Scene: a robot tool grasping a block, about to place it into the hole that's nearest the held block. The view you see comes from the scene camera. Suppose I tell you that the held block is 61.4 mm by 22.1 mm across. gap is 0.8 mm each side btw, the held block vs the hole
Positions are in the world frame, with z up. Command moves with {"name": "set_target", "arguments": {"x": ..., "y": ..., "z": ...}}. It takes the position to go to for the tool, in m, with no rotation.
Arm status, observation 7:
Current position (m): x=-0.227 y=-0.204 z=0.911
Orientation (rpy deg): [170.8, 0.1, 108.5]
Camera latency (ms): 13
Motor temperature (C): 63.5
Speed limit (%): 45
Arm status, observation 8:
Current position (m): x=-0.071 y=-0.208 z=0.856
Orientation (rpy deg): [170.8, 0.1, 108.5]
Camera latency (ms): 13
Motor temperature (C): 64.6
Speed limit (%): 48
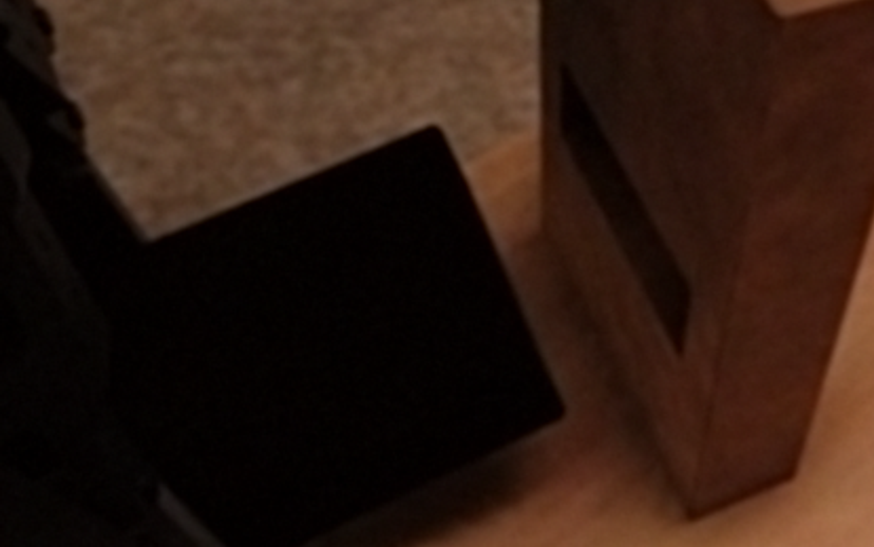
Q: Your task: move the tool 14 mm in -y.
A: {"name": "set_target", "arguments": {"x": -0.071, "y": -0.222, "z": 0.856}}

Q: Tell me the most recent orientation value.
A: [170.8, 0.1, 108.5]
